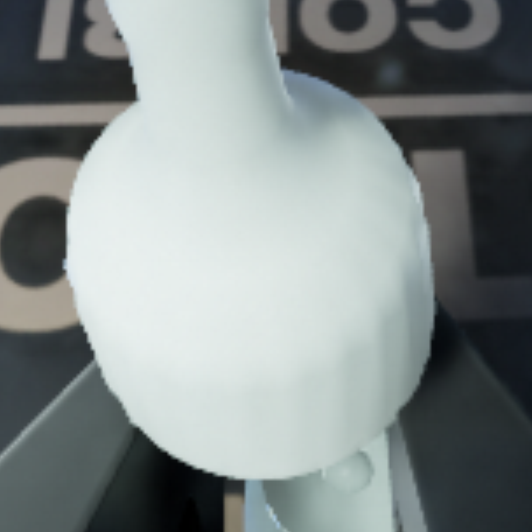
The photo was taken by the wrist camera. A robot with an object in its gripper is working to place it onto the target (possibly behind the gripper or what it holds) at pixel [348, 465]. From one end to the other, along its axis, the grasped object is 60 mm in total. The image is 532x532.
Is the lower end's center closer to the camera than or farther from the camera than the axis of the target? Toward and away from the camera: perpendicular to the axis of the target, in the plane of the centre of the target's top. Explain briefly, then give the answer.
Lower end at (266,324), target at (348,465)
Gap along the axis ≈ 26.2 mm
Pushed straight on, it lands at (283,452)
Its miss has a component of 14.3 px farther from the camera
Scale that way ≈ 12.5 px/mm
Offset = 14.3 / 12.5 = 1.1 mm
Answer: Farther
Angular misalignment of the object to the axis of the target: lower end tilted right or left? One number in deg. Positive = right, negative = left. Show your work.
Lower end at (266,324)
20 mm back along its center line: (211,92)
If it were straight, that would be at (241,124)
The difference has a component of 31.0 px left
At about 25.79 px/mm, that's 31.0 / 25.79 = 1.2 mm
Its back end leans asin(1.2 / 20) = 3° that way, so its lower end points right
Answer: +3
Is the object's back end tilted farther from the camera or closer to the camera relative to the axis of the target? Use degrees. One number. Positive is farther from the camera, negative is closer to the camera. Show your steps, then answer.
Lower end at (266,324)
20 mm back along its center line: (211,92)
If it were straight, that would be at (241,124)
The difference has a component of 34.9 px farther from the camera
At about 21.6 px/mm, that's 34.9 / 21.6 = 1.6 mm
Its back end leans asin(1.6 / 20) = 5° that way, so its lower end points closer to the camera
Answer: +5
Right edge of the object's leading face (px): (433,314)
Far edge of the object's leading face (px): (266,185)
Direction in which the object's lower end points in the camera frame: [0.02, 0.63, 0.78]
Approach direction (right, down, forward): [-0.04, 0.57, 0.82]
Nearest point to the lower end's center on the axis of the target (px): (356,341)
